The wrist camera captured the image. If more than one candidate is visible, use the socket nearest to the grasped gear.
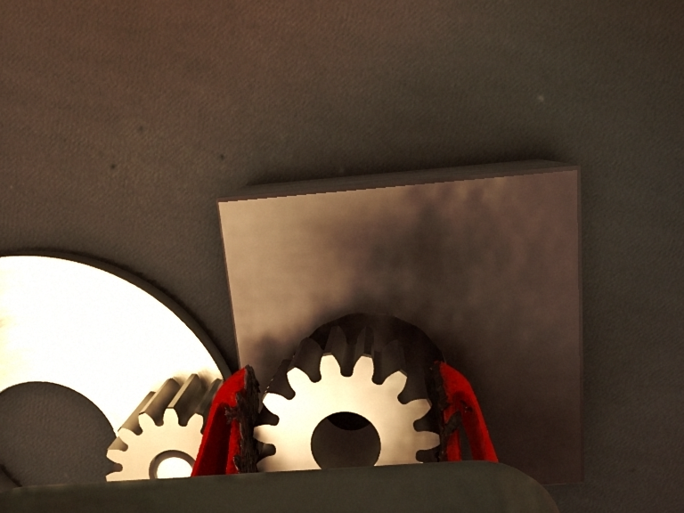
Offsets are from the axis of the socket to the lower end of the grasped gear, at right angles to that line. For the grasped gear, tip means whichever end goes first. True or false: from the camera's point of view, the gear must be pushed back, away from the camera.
True
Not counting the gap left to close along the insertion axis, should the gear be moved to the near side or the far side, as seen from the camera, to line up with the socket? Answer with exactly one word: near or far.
far
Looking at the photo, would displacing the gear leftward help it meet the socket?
No
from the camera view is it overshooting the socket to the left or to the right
to the left
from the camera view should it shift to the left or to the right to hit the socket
to the right
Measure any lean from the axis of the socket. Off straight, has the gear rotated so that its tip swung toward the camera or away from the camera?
Away from the camera
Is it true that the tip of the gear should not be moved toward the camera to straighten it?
No
